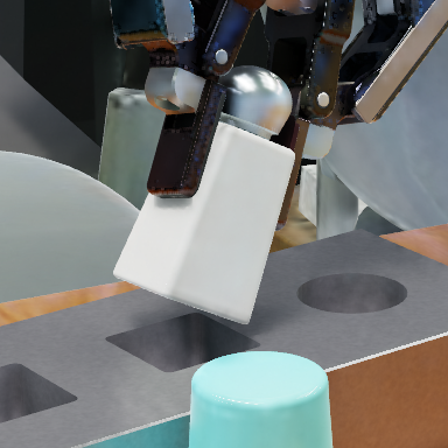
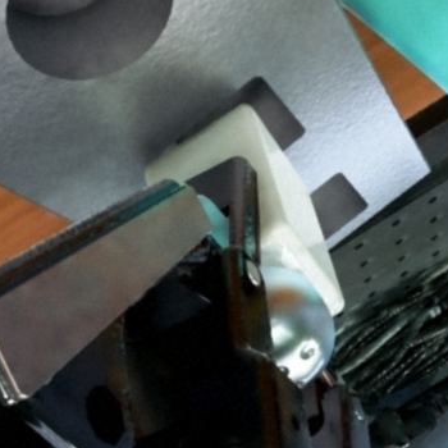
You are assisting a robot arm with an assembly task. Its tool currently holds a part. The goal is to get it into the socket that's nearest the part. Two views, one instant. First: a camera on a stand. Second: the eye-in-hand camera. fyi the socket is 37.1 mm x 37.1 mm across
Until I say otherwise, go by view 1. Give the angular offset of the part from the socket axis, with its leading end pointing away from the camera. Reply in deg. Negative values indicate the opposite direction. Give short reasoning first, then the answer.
If it were straight, the part would be seen about 69° from end-on
It's seen about 89° from end-on
Its back end leans 89 - 69 = 20° further from the camera, so its leading end points nearer to the camera
So: -20
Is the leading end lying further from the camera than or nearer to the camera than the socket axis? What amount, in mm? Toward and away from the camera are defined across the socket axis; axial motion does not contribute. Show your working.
View 1: leading end at (179, 300), socket at (182, 341)
View 2: leading end at (227, 179), socket at (236, 144)
Let g be the gap along the axis, d the offset away from view 1's camera, and s the offset to the right in view 1
s ≈ -0.7 mm
In view 1 it looks 13.2 mm out along the axis: 0.92 g + 0.38 d = 13.2
In view 2 it looks -7.6 mm across the axis (right is positive): -0.9 d + 0.44 s = -7.6
Solving: g = 11.0 mm, d = 8.1 mm
So: 8.1 mm further
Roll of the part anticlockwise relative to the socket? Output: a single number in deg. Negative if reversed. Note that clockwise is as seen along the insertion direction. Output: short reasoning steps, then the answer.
Across its leading end, its midline runs from (136, 285) to (221, 315)
Matched to the socket, that would run from (138, 286) to (219, 314)
So it's rolled about 4° clockwise
So: -4
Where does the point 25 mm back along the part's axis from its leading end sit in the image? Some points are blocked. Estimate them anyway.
(206, 227)
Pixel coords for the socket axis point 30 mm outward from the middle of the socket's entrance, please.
(180, 253)
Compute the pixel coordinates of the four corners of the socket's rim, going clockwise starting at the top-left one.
(102, 338), (197, 311), (264, 345), (167, 373)
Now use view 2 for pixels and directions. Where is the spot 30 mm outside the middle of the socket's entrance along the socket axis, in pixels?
(285, 216)
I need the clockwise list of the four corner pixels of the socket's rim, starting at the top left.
(154, 158), (258, 73), (307, 131), (217, 204)
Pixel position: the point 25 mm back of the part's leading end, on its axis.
(240, 224)
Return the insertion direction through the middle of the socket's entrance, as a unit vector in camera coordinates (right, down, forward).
[-0.47, -0.69, 0.54]
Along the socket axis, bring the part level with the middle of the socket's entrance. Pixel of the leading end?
(211, 153)
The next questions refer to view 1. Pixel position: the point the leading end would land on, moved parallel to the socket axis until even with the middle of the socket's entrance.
(180, 332)
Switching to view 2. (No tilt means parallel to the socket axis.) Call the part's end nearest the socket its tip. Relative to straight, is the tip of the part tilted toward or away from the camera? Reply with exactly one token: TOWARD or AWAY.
AWAY
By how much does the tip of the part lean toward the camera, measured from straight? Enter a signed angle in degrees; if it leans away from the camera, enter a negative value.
-28°
